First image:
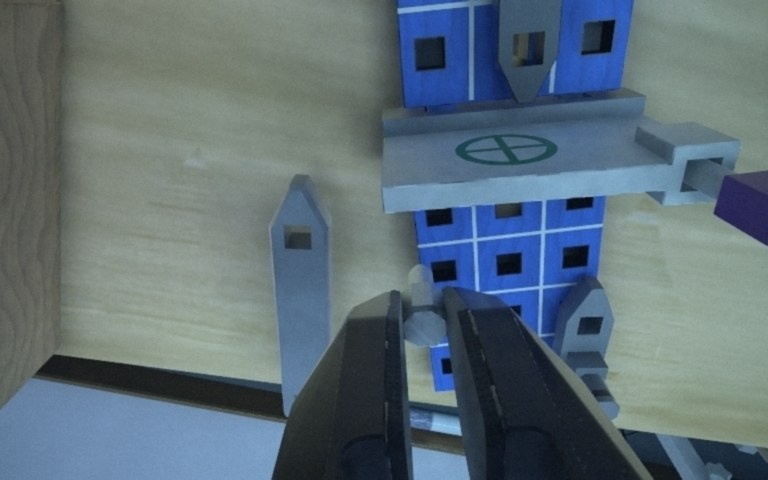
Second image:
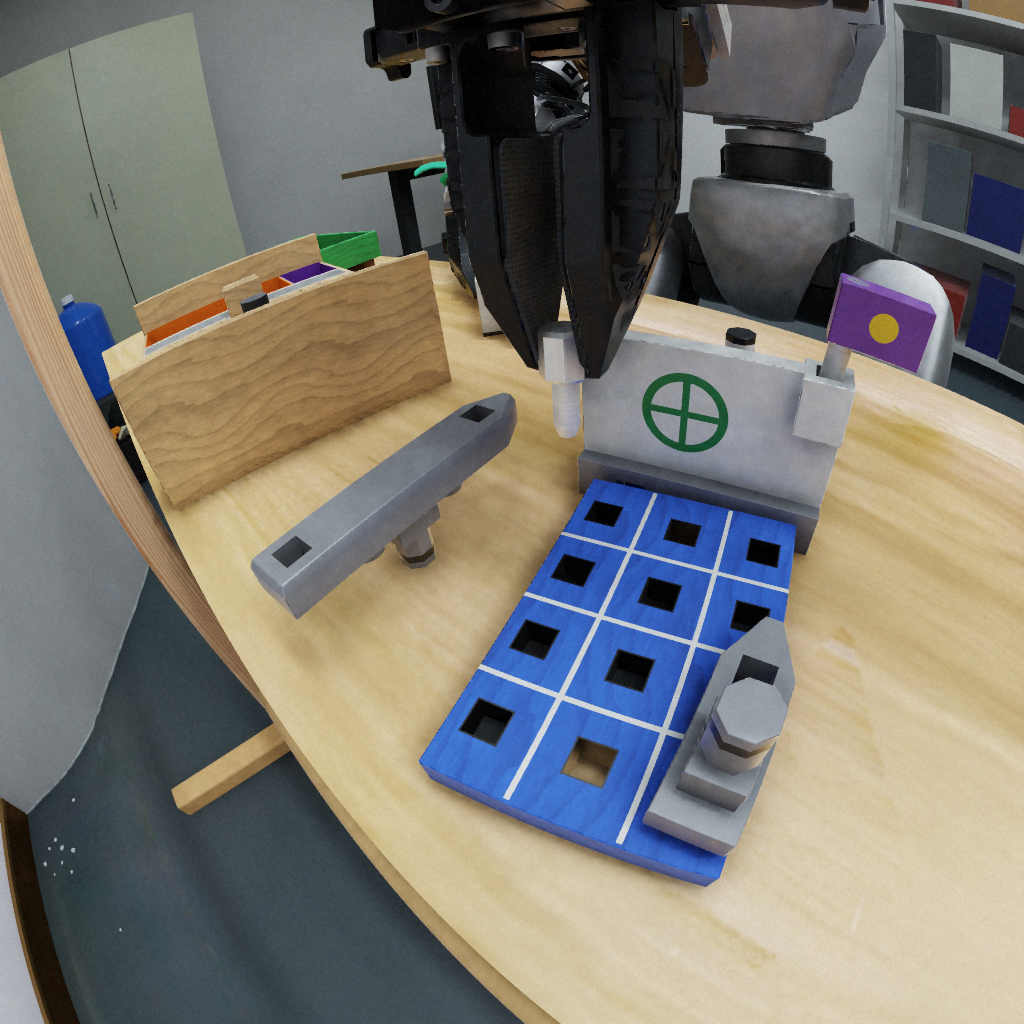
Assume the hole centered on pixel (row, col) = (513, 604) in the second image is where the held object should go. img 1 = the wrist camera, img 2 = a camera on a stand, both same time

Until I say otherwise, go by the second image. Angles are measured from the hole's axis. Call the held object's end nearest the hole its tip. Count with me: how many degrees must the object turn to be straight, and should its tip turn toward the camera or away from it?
4.4 degrees, away from the camera.
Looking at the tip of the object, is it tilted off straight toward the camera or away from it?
Toward
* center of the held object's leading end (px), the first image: [420, 270]
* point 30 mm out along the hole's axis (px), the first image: [449, 263]
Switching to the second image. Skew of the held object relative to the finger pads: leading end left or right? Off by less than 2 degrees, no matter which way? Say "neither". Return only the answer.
neither
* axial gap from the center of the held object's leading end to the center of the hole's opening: 25.9 mm
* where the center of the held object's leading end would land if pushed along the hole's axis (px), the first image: [415, 227]
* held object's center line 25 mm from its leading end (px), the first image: [424, 323]
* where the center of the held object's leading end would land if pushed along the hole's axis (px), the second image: [571, 515]
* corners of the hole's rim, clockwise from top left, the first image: [425, 204], [450, 201], [452, 223], [427, 226]
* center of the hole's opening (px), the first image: [439, 213]
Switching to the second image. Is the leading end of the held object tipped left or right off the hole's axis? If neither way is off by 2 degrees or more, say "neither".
neither
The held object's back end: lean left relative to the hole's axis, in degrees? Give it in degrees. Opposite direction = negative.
-1.1
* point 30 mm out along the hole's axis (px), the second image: [603, 417]
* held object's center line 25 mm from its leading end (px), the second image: [563, 335]
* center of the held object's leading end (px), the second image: [567, 434]
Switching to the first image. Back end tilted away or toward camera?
toward
